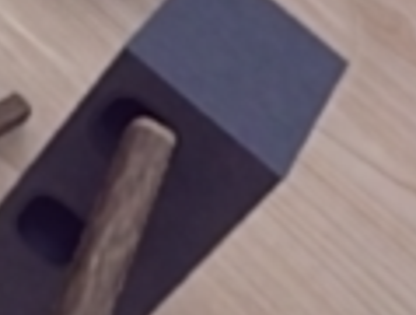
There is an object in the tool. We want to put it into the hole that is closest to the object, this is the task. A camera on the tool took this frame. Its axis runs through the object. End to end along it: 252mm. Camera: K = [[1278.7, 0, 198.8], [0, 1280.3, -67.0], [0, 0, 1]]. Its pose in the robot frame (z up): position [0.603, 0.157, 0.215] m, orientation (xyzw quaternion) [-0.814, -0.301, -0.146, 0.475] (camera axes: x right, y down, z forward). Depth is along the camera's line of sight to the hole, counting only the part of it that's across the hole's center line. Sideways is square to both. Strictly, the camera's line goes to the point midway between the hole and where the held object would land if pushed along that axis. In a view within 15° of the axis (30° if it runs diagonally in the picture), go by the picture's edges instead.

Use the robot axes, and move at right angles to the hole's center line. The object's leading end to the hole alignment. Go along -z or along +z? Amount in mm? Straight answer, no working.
-z, 6.8 mm
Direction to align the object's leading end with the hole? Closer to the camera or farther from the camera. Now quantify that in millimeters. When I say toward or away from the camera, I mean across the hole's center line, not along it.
Farther, 6.7 mm
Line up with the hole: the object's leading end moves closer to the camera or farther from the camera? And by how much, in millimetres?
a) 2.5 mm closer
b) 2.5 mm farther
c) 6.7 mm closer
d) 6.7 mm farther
d
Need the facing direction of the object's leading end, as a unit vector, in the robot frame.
[-0.21, 0.97, 0.12]
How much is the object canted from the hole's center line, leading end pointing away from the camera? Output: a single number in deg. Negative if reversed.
-7
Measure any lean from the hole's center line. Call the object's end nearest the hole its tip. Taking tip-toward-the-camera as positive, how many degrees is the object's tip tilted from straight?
7 degrees
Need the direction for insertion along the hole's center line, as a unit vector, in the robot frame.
[0.00, 1.00, 0.00]
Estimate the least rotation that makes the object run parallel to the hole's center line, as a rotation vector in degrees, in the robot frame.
[-7, 0, -12]
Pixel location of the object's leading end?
(149, 136)
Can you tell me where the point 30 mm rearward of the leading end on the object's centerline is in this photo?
(87, 293)
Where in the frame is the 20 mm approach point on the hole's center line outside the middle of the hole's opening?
(77, 205)
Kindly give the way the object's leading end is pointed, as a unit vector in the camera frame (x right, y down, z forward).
[0.24, -0.57, 0.79]
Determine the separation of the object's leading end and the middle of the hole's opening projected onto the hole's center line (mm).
5.8 mm
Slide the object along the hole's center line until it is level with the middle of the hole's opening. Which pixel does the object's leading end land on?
(164, 117)
